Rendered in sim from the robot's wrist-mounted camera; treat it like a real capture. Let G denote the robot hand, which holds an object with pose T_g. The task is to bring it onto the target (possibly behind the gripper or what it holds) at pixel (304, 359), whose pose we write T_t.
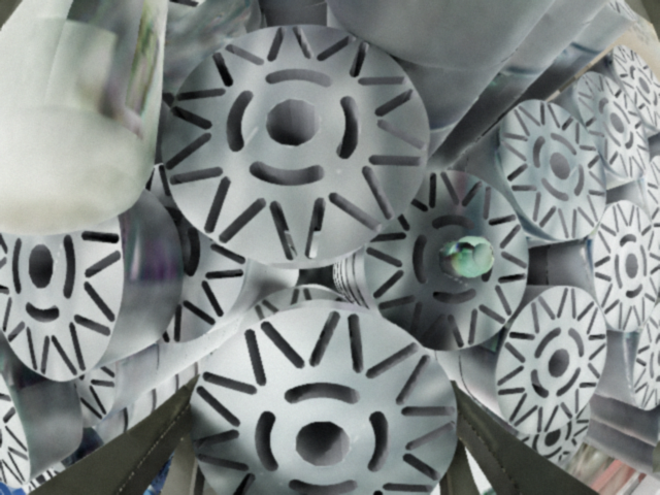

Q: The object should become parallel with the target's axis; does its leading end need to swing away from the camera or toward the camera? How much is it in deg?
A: toward, 1 degree
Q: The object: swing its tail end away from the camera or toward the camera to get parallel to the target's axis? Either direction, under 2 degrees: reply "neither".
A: neither
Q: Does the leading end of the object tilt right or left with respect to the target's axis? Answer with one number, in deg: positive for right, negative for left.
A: +1
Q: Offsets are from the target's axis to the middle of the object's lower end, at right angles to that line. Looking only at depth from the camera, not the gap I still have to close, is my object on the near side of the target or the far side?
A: It's on the far side.
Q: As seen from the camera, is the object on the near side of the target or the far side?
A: far
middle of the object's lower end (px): [324, 395]
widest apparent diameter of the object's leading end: 191 px
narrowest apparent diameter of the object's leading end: 173 px
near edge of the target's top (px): [313, 286]
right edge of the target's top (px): [377, 367]
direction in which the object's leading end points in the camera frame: [0.00, 0.11, 0.99]
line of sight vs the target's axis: 15 degrees
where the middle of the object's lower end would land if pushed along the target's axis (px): [324, 366]
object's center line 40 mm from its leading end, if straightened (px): [324, 446]
